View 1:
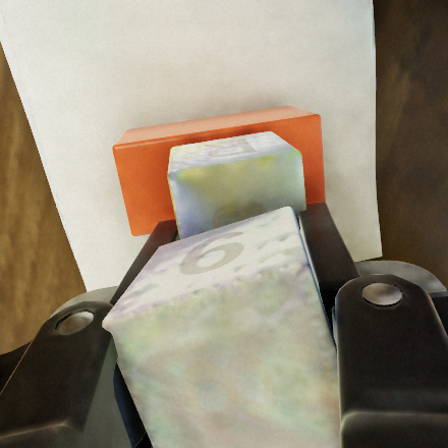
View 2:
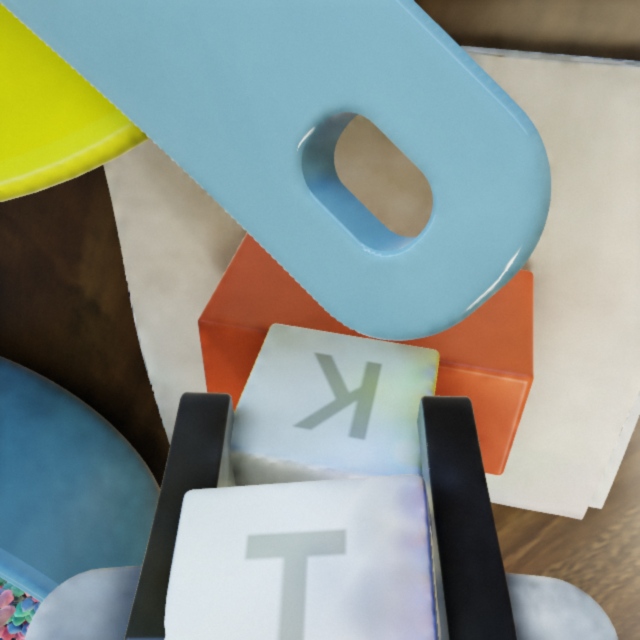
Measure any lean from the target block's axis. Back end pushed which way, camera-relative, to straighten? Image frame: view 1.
Away from the camera.

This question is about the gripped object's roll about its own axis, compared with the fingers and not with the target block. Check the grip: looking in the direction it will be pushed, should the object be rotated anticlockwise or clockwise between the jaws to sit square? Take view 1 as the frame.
It should be rotated clockwise between the jaws.

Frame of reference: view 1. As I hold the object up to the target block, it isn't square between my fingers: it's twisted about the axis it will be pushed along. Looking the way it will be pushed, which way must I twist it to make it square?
Clockwise

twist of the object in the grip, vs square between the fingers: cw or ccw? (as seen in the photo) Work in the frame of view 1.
ccw

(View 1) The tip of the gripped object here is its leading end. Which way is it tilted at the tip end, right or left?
right

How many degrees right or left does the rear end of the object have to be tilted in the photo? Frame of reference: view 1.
10° right.

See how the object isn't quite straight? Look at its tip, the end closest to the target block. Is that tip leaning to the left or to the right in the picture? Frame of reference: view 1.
Right

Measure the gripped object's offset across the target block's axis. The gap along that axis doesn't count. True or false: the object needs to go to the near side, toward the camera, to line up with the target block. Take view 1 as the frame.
True

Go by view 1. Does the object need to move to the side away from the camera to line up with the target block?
No

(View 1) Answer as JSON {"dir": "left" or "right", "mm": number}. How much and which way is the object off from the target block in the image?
{"dir": "left", "mm": 5}

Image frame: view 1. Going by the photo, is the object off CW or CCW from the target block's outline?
It's off 11° CCW.
